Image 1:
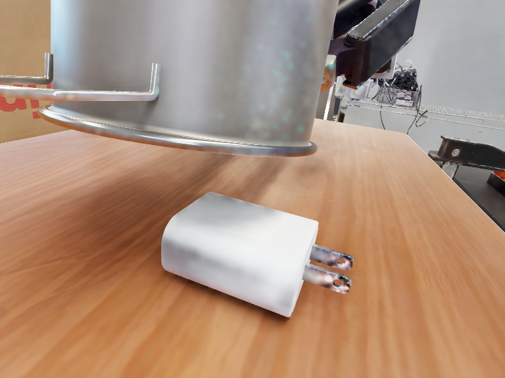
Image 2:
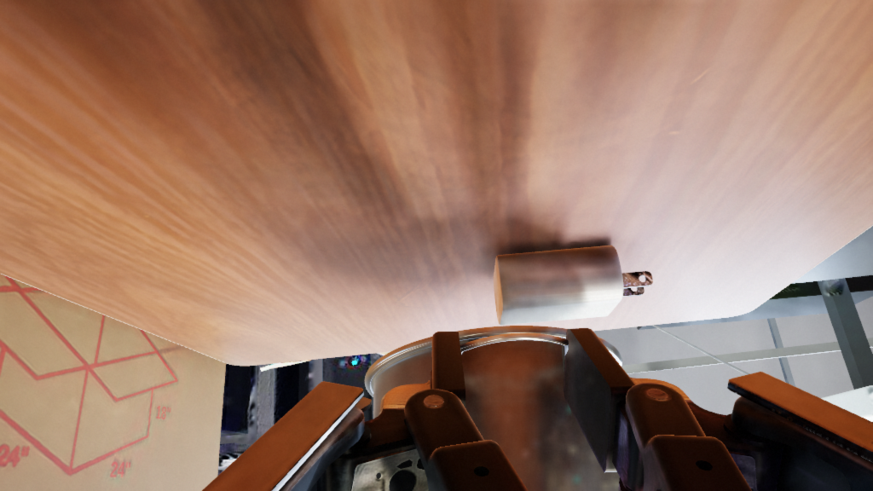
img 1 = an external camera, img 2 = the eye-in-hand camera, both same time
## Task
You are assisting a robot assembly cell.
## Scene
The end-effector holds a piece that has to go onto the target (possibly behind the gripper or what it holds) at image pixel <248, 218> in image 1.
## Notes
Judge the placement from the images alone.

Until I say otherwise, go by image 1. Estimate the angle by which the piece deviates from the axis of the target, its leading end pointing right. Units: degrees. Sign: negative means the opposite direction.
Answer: -3
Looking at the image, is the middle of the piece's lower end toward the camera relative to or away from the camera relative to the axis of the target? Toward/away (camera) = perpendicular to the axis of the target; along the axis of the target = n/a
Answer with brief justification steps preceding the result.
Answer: Image 1: leading end at (193, 131), target at (248, 218)
Image 2: leading end at (491, 375), target at (557, 313)
Let g be the gap along the axis, d the offset away from image 1's camera, and s the offset to the right in image 1
s ≈ -23.0 mm
In image 1 it looks 30.8 mm out along the axis: 0.88 g + 0.48 d + 0.06 s = 30.8
In image 2 it looks 19.8 mm out along the axis: 0.97 g - 0.24 d - 0.07 s = 19.8
Solving: g = 24.3 mm, d = 22.5 mm
Final answer: away
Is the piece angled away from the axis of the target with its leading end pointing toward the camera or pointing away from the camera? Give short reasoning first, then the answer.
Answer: If it were straight, the piece would be seen about 77° from end-on
It's seen about 85° from end-on
Its tail end leans 85 - 77 = 8° away from the camera, so its leading end points toward the camera
Final answer: toward
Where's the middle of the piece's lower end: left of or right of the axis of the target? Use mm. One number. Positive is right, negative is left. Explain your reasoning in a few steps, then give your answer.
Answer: Leading end at (193, 131), target at (248, 218)
Gap along the axis ≈ 24.5 mm
Pushed straight on, it lands at (190, 188)
Its miss has a component of 59.0 px left
Scale that way ≈ 2.56 px/mm
Offset = 59.0 / 2.56 = 23.0 mm
Final answer: -23.0
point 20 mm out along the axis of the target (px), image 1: (254, 166)
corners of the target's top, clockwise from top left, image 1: (167, 217), (210, 188), (320, 219), (303, 261)
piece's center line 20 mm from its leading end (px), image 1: (198, 78)
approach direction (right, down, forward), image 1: [-0.12, 0.91, 0.39]
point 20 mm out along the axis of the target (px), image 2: (565, 362)
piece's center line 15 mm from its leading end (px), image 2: (495, 414)
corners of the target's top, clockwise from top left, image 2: (501, 308), (624, 297), (607, 318), (497, 327)
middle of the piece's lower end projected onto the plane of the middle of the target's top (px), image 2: (484, 313)
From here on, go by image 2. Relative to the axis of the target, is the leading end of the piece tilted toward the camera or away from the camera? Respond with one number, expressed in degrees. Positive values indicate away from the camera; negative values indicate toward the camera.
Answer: 9
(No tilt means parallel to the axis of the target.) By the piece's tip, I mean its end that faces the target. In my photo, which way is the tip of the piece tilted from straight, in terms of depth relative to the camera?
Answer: Away from the camera
